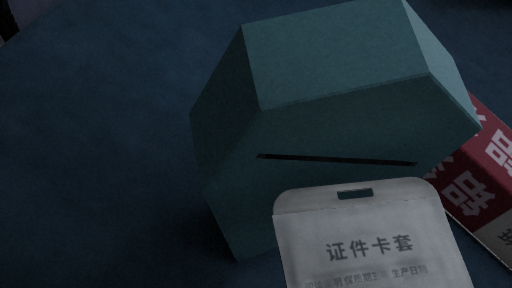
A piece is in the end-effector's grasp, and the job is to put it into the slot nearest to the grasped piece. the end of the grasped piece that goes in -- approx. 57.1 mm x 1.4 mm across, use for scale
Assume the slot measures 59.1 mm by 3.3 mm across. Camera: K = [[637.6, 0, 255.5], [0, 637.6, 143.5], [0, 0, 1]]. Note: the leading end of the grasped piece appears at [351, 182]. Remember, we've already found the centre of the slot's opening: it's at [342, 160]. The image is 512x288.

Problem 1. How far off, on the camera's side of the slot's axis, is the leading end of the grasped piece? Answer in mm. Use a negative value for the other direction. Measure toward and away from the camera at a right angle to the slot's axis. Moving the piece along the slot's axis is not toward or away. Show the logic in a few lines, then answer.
Leading end at [351, 182], slot at [342, 160]
Gap along the axis ≈ 9.8 mm
Pushed straight in, it lands at [343, 157]
Its miss has a component of 2.3 px closer to the camera
Scale that way ≈ 1.29 px/mm
Offset = 2.3 / 1.29 = 1.8 mm
Final answer: 1.8
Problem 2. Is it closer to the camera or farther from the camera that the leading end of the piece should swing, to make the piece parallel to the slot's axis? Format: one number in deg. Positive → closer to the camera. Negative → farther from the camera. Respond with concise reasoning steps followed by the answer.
If it were straight, the piece would be seen about 66° from end-on
It's seen about 65° from end-on
Its rear end leans 66 - 65 = 1° closer to the camera, so its leading end points farther from the camera
Final answer: 1
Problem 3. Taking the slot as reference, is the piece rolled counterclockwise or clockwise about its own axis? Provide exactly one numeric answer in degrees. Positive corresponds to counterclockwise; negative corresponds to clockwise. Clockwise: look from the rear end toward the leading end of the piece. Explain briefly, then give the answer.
Across its leading end, its midline runs from [280, 190] to [418, 175]
Matched to the slot, that would run from [287, 179] to [408, 185]
So it's rolled about 18° counterclockwise
Final answer: 18
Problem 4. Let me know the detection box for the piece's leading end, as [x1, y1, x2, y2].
[280, 174, 418, 191]
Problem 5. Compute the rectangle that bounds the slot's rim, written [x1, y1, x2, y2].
[264, 154, 411, 165]
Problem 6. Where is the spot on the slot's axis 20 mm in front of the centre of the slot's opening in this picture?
[357, 213]
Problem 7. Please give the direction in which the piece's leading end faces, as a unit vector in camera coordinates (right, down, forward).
[-0.18, -0.85, 0.50]
